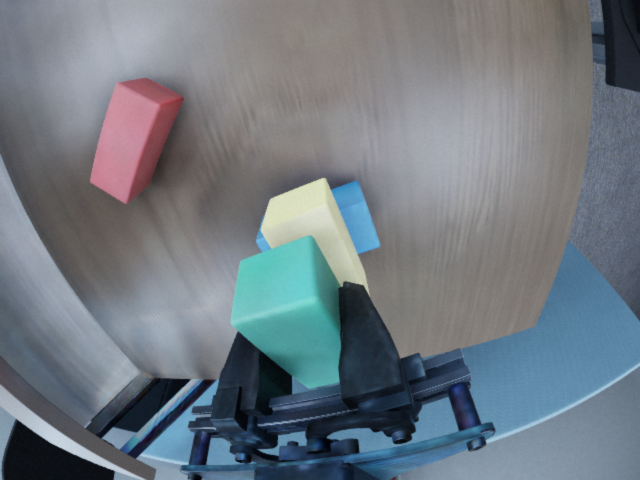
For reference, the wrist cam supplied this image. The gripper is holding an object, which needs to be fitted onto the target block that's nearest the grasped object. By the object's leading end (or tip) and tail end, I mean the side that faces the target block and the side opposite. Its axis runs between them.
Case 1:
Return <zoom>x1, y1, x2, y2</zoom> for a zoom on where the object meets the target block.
<zoom>140, 130, 430, 420</zoom>
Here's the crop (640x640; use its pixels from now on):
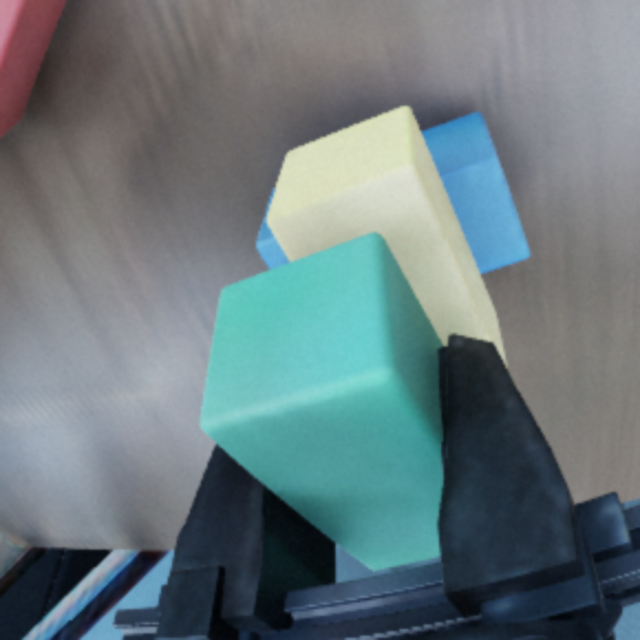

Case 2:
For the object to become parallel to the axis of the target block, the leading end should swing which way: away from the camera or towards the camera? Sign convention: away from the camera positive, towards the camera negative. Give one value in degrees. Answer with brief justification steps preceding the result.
If it were straight, the object would be seen about 44° from end-on
It's seen about 50° from end-on
Its tail end leans 50 - 44 = 6° away from the camera, so its leading end points towards the camera
Final answer: +6

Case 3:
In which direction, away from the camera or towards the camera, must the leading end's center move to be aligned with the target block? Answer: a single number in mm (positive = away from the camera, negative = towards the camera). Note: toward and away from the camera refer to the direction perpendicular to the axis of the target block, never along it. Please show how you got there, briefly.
Leading end at [370, 364], target block at [402, 319]
Gap along the axis ≈ 7.8 mm
Pushed straight on, it lands at [370, 337]
Its miss has a component of 18.0 px away from the camera
Scale that way ≈ 3.77 px/mm
Offset = 18.0 / 3.77 = 4.8 mm
Final answer: -4.8

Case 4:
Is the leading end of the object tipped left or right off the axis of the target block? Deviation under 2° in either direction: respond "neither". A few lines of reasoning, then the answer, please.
Leading end at [370, 364]
20 mm back along its center line: [375, 451]
If it were straight, that would be at [368, 444]
The difference has a component of 7.4 px right
At about 5.82 px/mm, that's 7.4 / 5.82 = 1.3 mm
Its tail end leans asin(1.3 / 20) = 4° that way, so its leading end points left
Final answer: Left

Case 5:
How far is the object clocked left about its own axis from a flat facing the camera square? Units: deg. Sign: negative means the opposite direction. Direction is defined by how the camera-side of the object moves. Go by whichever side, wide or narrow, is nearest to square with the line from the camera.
+22

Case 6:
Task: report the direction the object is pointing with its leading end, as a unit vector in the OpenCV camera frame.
[-0.08, -0.64, 0.77]

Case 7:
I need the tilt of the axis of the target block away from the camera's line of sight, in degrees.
40°

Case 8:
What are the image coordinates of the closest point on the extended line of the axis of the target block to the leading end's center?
[402, 346]
